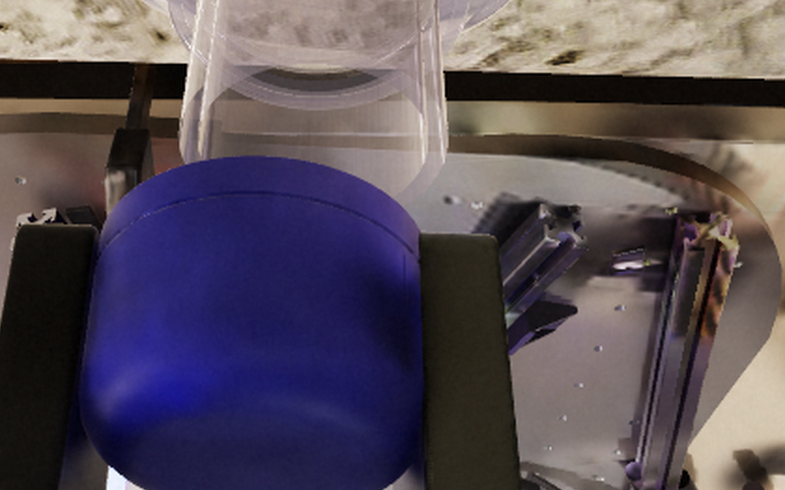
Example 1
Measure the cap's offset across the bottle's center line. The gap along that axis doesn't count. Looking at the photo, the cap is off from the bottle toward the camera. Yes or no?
No
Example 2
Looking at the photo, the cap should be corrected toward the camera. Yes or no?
Yes
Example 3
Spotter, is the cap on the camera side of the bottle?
No
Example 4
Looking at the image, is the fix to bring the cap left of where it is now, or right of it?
The fix is to bring it right.
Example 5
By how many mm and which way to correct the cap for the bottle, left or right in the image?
4.2 mm right
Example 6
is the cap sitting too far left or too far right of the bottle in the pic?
too far left
